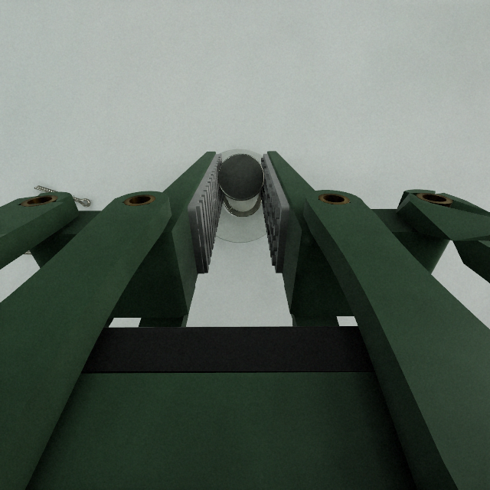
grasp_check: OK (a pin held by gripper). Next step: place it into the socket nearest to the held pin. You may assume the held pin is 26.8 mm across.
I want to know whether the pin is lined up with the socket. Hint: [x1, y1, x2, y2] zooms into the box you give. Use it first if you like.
[180, 150, 280, 250]
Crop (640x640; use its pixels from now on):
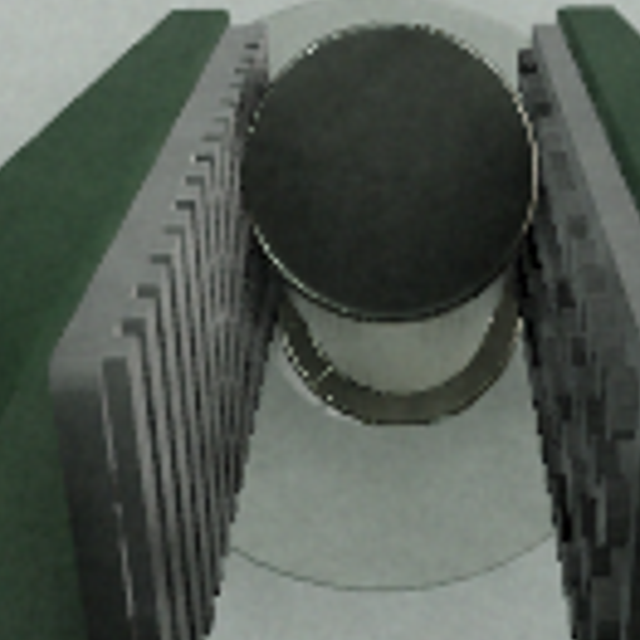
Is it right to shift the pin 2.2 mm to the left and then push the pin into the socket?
Not yet. Swing the pin's rear end 8 degrees toward the bottom of the picture, pivoting on its leading end. Then make that move, and guide it straight in.
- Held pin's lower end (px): (400, 306)
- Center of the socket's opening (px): (381, 305)
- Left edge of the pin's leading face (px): (277, 306)
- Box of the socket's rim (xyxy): [261, 180, 500, 425]
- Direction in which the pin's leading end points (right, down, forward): [0.00, -0.07, 1.00]
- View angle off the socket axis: 1 degree
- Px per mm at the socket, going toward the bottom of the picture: 8.4
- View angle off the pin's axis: 7 degrees
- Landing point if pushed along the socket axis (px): (399, 305)
